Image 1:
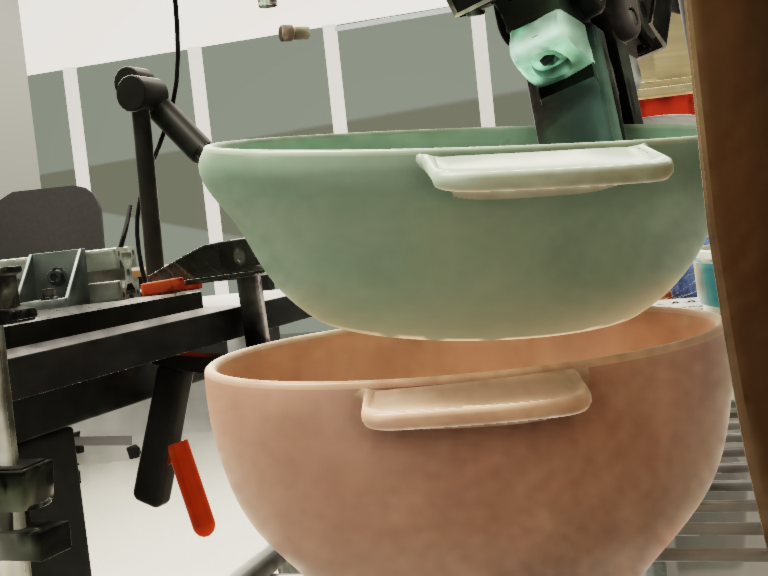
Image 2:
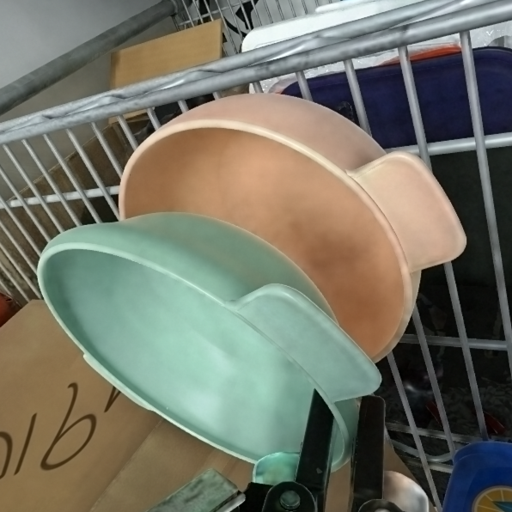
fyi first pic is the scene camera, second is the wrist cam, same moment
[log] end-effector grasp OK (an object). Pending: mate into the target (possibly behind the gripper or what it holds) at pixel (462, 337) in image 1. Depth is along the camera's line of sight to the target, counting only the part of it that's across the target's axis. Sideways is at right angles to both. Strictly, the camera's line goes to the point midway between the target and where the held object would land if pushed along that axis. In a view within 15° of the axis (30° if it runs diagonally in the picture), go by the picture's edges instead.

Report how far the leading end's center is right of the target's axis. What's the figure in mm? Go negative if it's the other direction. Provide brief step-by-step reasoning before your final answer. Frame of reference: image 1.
Leading end at (475, 303), target at (462, 337)
Gap along the axis ≈ 8.2 mm
Pushed straight in, it lands at (478, 338)
Its miss has a component of 16.1 px right
Scale that way ≈ 4.33 px/mm
Offset = 16.1 / 4.33 = 3.7 mm
=> 3.7

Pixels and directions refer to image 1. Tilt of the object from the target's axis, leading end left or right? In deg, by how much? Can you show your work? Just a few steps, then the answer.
Leading end at (475, 303)
30 mm back along its center line: (472, 171)
If it were straight, that would be at (462, 172)
The difference has a component of 10.3 px right
At about 4.45 px/mm, that's 10.3 / 4.45 = 2.3 mm
Its back end leans asin(2.3 / 30) = 4° that way, so its leading end points left
=> 4° left

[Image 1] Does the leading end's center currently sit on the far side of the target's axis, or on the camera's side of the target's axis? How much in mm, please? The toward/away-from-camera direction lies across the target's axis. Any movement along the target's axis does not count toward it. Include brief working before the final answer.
Image 1: leading end at (475, 303), target at (462, 337)
Image 2: leading end at (238, 293), target at (251, 270)
Let g be the gap along the axis, d the offset away from image 1's camera, and s the offset to the right in image 1
s ≈ 3.7 mm
In image 1 it looks 7.6 mm out along the axis: 0.99 g + 0.11 d = 7.6
In image 2 it looks 9.8 mm out along the axis: 0.77 g - 0.57 d + 0.29 s = 9.8
Solving: g = 8.2 mm, d = -4.3 mm
=> 4.3 mm to the camera's side

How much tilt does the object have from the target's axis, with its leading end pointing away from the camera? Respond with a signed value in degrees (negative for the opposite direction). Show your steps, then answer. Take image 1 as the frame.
If it were straight, the object would be seen about 85° from end-on
It's seen about 79° from end-on
Its back end leans 85 - 79 = 6° towards the camera, so its leading end points away from the camera
=> 6

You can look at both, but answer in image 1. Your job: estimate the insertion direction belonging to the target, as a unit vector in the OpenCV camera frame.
[0.10, 0.99, 0.06]

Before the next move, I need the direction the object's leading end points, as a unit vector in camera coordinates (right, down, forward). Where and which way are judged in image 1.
[0.03, 0.98, 0.18]

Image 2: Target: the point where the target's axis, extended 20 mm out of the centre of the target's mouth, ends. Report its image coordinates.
(225, 305)

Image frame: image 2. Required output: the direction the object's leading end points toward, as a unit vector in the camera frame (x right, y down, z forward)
[0.47, -0.70, 0.53]

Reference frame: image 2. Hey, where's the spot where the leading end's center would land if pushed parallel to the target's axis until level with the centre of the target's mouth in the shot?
(248, 279)
